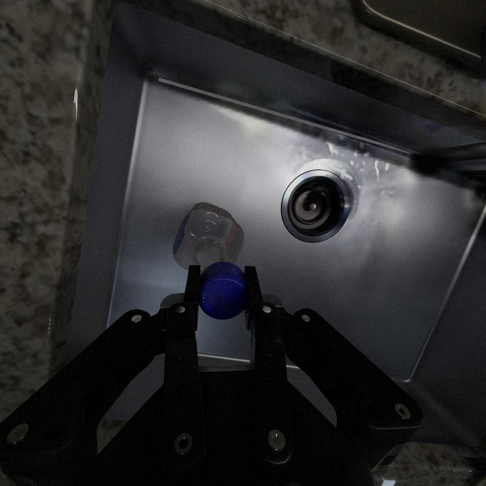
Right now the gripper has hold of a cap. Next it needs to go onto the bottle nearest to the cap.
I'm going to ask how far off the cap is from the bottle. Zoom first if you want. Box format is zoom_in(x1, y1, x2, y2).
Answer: zoom_in(160, 210, 260, 310)
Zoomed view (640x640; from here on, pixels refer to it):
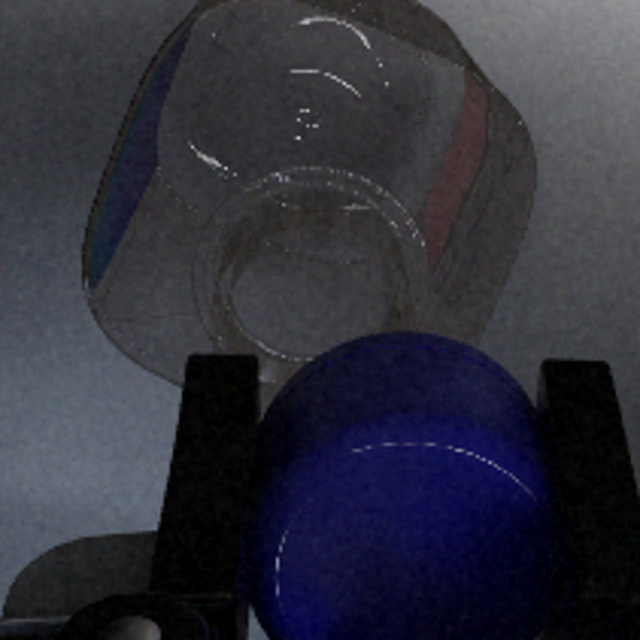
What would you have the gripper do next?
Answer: Tilt the cap's tail end 4 degrees to the near side, pivoting on its leading end. Shift the cap 9 mm left and 7 mm to the near side. Then slide it straight on.
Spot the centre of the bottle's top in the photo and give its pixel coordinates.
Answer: [313, 324]
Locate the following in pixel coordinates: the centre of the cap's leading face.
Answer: [400, 466]
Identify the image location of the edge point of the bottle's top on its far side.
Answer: [321, 421]
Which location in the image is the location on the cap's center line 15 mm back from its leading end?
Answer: [405, 537]
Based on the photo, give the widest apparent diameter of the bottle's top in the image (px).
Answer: 207 px
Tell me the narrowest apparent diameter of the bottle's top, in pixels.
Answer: 193 px
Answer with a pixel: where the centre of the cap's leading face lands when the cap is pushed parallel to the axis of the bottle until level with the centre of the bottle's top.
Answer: [387, 372]
